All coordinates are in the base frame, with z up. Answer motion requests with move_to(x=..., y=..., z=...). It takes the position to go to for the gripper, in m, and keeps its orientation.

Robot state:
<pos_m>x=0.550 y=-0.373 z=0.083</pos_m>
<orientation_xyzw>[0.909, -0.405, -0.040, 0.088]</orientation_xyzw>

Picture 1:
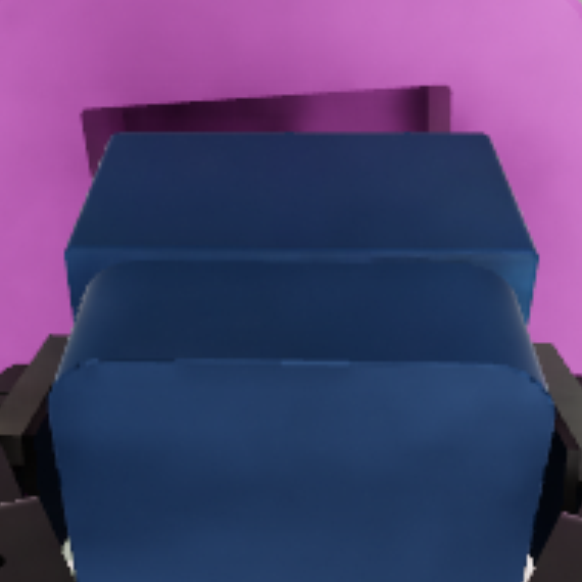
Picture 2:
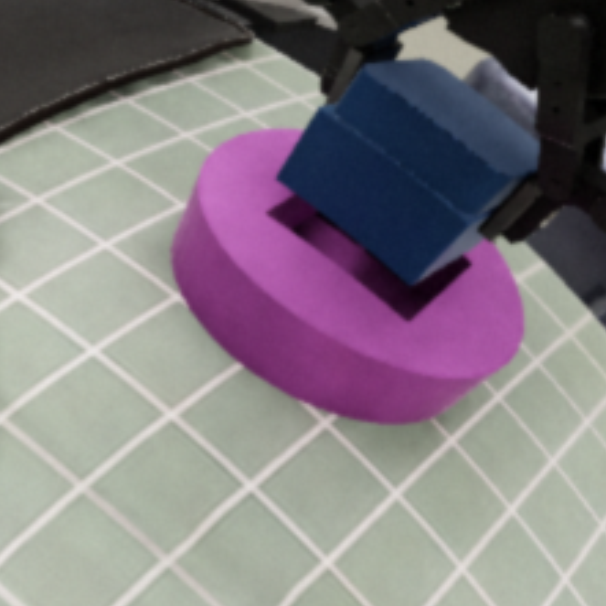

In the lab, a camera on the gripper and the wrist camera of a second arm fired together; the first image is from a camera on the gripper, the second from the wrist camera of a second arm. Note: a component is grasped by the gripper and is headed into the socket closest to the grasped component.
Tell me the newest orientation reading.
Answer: [0.909, -0.405, -0.040, 0.088]
